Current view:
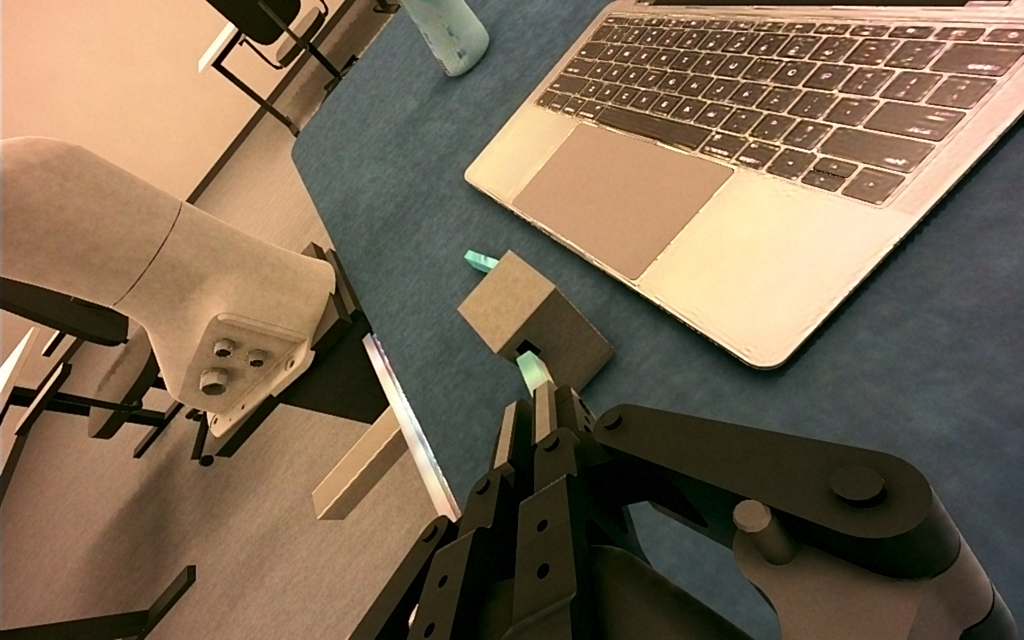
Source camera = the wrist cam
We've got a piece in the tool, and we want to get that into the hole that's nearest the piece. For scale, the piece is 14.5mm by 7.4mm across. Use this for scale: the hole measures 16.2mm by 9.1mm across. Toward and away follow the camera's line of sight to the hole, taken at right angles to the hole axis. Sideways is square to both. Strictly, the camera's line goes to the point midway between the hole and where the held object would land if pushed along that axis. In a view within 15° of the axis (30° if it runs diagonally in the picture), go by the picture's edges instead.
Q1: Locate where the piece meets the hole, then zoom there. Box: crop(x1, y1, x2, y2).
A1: crop(480, 310, 580, 410)
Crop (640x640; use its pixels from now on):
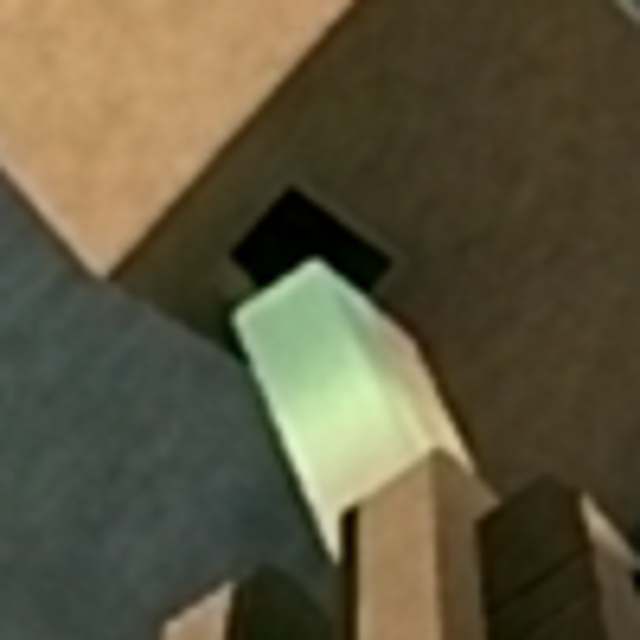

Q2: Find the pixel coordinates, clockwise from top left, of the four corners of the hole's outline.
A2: [290, 183], [397, 261], [316, 351], [204, 280]

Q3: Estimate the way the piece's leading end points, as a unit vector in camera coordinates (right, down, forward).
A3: [-0.31, -0.68, 0.67]

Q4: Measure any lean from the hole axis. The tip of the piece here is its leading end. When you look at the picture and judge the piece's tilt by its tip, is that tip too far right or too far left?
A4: The tip is too far right.

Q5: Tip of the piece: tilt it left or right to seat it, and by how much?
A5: Left by 16°

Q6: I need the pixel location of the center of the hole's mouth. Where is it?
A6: [303, 270]

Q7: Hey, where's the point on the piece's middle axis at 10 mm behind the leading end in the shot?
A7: [371, 435]

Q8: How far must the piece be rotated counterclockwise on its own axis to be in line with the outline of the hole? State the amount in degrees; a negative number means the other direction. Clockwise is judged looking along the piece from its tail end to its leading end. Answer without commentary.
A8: 3

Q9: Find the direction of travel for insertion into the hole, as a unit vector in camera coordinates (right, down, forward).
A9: [-0.54, -0.54, 0.65]

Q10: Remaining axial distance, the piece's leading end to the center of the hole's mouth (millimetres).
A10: 5.3 mm

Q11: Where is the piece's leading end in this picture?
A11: [322, 325]

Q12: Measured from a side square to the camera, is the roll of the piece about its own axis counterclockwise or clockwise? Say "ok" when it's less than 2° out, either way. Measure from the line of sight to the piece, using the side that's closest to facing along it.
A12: counterclockwise

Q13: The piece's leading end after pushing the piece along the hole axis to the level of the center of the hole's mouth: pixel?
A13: [280, 280]

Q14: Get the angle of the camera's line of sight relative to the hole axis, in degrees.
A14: 54°
